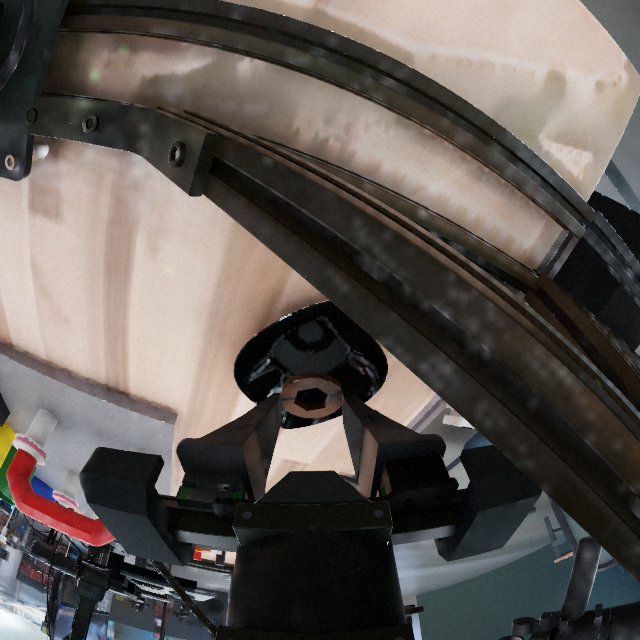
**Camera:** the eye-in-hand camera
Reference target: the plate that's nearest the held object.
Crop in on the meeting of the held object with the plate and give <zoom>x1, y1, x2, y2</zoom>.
<zoom>200, 210, 450, 460</zoom>
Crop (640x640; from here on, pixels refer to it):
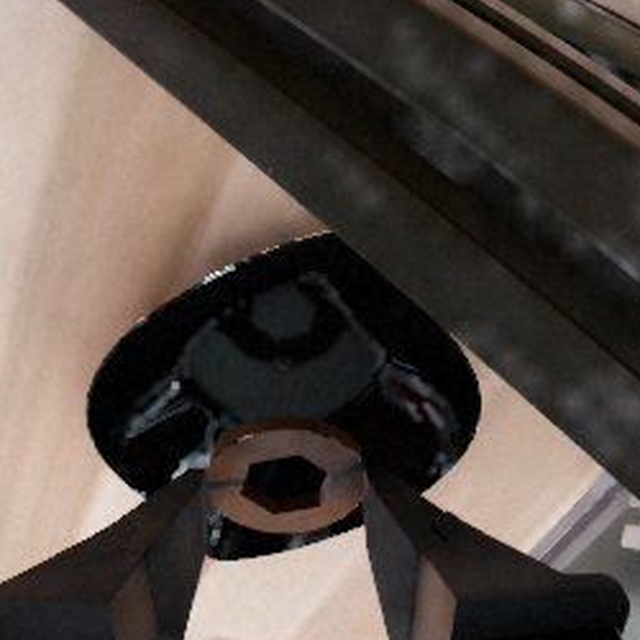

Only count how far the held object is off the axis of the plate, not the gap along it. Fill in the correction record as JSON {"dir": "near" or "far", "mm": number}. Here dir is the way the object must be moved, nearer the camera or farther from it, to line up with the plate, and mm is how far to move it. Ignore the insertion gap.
{"dir": "near", "mm": 7.8}
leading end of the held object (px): (286, 470)
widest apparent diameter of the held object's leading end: 160 px
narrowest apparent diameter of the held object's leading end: 104 px
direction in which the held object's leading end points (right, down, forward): [-0.03, -0.59, 0.81]
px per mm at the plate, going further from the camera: 3.0

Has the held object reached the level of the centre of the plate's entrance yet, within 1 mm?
no
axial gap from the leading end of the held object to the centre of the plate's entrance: 6.6 mm
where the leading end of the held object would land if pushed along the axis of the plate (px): (285, 449)
